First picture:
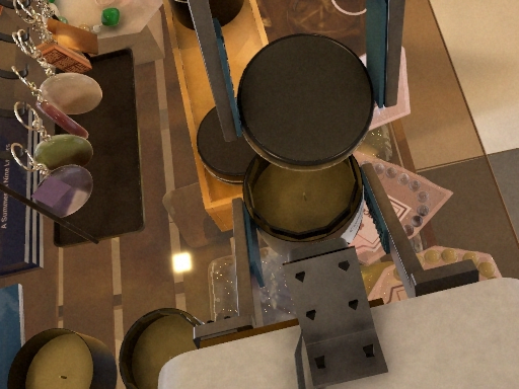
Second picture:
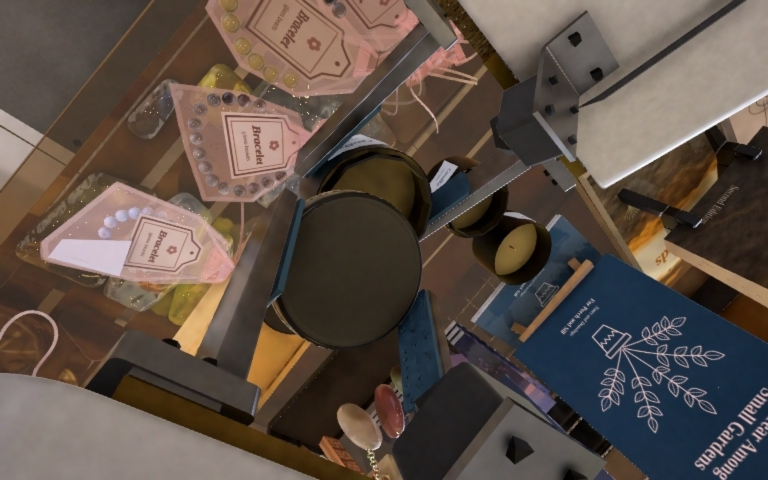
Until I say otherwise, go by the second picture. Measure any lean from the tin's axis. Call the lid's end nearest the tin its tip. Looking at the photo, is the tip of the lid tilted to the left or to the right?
To the left.

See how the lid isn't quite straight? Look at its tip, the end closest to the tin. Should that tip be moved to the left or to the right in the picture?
Right

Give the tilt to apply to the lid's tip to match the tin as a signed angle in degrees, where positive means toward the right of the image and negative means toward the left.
+6°

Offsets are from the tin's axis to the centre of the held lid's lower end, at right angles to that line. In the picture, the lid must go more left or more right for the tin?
More right

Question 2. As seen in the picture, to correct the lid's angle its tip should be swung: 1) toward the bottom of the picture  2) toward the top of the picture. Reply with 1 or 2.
2

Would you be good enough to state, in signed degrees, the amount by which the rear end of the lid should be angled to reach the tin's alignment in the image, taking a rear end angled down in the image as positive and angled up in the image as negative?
+16°

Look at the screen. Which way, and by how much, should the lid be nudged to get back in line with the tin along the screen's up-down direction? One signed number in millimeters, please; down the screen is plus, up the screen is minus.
-11.6 mm

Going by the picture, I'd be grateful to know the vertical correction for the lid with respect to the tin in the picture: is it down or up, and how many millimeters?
Up, 11.6 mm
